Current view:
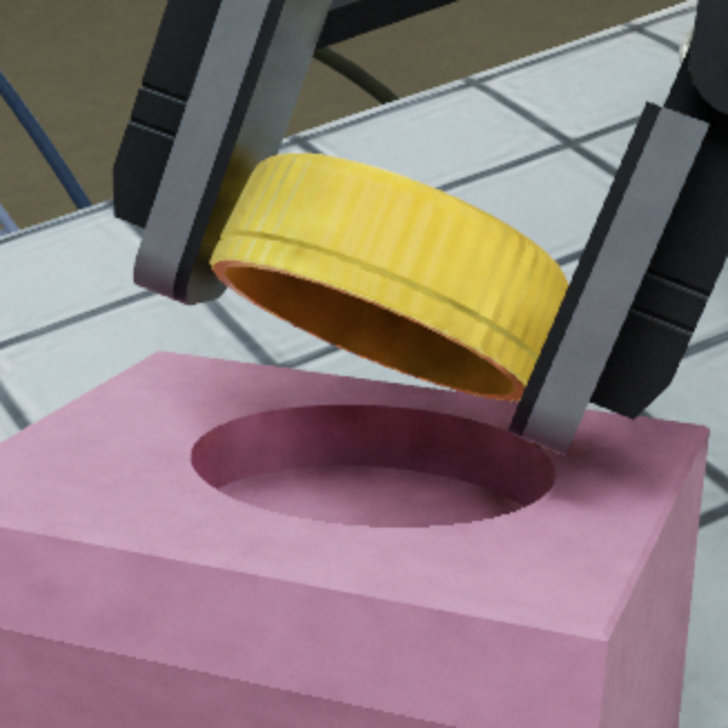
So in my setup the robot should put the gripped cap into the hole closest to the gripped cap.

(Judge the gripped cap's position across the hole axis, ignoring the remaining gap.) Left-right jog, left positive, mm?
-1.1 mm
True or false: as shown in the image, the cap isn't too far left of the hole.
False
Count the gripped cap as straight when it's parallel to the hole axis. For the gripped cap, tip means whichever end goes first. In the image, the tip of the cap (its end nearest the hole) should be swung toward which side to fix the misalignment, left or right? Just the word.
right
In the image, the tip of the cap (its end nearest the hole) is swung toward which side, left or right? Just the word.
left
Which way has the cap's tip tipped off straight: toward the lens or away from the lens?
Toward the lens, by 25°.
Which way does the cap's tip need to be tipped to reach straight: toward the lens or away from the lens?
Away from the lens, by 25°.
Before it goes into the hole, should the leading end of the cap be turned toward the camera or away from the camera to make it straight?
away
